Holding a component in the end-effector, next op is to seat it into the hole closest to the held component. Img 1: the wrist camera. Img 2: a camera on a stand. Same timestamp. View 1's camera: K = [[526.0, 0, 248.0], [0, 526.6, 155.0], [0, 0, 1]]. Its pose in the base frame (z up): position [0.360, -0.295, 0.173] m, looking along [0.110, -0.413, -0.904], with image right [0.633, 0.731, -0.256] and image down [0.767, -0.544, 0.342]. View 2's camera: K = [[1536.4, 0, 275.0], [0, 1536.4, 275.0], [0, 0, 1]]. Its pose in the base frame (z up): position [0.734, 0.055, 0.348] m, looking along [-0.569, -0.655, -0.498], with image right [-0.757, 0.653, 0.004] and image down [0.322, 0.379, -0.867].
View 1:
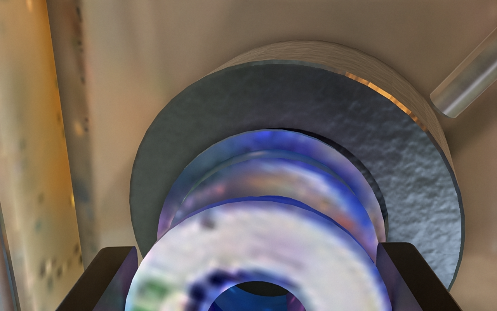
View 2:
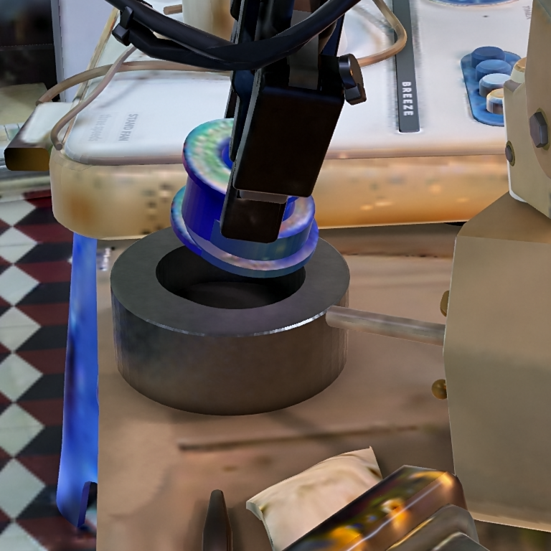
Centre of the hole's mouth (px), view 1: (283, 229)
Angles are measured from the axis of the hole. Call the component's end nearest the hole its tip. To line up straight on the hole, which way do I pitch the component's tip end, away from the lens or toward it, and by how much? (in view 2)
Toward the lens, 12.6°
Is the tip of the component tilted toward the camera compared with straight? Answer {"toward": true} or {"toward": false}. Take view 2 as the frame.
{"toward": false}
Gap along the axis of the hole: 19.4 mm
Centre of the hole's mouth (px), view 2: (230, 272)
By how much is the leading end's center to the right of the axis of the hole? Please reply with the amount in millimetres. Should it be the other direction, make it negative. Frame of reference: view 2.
5.1
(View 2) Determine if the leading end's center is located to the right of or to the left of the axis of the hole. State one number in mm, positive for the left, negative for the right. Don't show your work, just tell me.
-5.1
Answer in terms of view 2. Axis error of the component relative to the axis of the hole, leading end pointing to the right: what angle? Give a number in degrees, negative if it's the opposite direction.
-12.1
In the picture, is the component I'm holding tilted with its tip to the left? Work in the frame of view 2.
Yes
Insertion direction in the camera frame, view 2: [0.00, 0.87, 0.50]
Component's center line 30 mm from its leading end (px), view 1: (264, 298)
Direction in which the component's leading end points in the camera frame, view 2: [-0.22, 0.72, 0.65]
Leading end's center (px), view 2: (242, 229)
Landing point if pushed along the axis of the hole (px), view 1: (282, 213)
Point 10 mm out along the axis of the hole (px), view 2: (230, 250)
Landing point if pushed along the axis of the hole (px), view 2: (243, 271)
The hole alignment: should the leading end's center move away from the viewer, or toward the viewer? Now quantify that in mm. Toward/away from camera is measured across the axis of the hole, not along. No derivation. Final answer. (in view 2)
Toward, 0.3 mm
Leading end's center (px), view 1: (266, 248)
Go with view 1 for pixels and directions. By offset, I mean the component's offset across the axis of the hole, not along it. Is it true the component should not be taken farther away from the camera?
No
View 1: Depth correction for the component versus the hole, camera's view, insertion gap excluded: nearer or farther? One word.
farther
